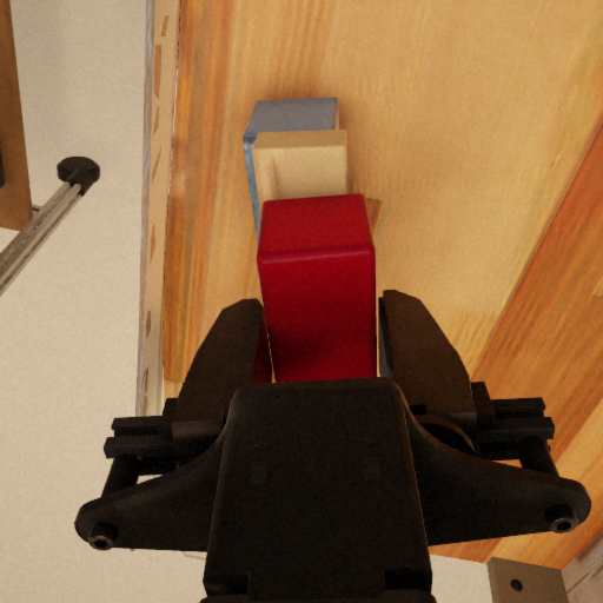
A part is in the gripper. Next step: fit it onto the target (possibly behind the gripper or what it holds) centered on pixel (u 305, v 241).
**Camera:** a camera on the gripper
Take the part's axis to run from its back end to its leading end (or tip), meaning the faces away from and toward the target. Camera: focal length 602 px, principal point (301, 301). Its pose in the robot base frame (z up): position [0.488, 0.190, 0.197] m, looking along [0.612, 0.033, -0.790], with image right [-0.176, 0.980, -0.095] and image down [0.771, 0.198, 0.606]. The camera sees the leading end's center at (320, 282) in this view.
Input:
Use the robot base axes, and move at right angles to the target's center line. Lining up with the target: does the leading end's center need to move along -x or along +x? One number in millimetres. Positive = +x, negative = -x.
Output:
-12.2
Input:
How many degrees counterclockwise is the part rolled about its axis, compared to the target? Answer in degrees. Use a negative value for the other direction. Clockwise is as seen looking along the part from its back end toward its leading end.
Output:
1.0
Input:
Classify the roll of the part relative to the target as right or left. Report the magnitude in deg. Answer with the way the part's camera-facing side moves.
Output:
1.0° left
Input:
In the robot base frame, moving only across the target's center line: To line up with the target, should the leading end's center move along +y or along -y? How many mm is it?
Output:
7.2 mm -y
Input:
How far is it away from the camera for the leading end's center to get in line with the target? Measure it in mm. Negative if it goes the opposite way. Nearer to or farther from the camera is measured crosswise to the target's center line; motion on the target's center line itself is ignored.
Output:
-12.7
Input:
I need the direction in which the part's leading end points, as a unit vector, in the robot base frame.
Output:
[0.04, -0.09, -1.00]
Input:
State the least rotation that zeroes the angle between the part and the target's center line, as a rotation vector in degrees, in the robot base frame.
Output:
[5, 2, 0]
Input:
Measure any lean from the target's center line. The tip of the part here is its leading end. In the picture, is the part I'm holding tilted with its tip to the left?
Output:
Yes
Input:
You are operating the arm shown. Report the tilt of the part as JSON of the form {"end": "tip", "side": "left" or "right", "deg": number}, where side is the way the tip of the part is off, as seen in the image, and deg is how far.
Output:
{"end": "tip", "side": "left", "deg": 5.4}
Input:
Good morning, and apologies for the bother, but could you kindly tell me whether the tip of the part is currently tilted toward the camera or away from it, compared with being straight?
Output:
Away
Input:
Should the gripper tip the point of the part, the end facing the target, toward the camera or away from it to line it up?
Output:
Toward the camera
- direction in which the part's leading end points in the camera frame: [0.00, -0.59, 0.81]
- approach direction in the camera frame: [0.10, -0.61, 0.79]
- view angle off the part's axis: 34.6°
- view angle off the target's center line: 32.2°
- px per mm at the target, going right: 3.3
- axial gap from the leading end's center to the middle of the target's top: 1.8 mm
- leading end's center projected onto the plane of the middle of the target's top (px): (320, 279)
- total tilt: 5.6°
